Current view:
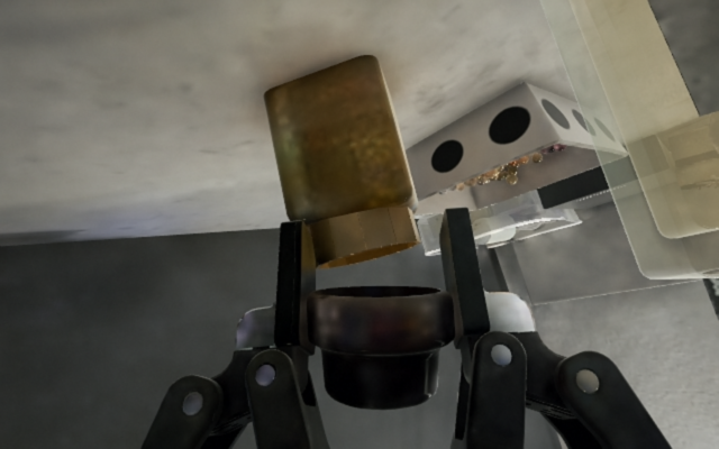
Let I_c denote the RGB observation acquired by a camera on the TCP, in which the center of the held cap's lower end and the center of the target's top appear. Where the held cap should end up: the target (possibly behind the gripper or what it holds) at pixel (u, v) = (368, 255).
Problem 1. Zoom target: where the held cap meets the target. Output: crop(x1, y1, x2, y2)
crop(200, 160, 480, 440)
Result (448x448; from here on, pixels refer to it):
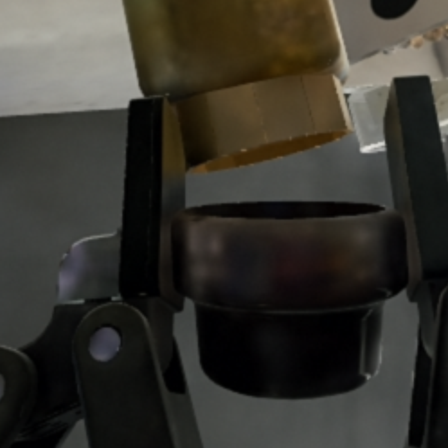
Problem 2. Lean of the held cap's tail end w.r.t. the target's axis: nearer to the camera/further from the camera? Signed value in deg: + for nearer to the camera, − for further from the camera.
-5
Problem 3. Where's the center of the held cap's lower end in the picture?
(285, 207)
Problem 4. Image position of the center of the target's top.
(269, 152)
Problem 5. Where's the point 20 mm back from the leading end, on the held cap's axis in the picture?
(287, 311)
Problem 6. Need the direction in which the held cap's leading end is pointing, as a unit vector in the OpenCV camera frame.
[-0.01, -1.00, 0.08]
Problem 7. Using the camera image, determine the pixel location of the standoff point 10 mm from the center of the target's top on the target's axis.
(280, 196)
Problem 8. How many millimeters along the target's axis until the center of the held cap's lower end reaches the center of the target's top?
12.8 mm
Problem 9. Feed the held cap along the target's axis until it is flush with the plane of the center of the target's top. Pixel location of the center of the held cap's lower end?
(270, 145)
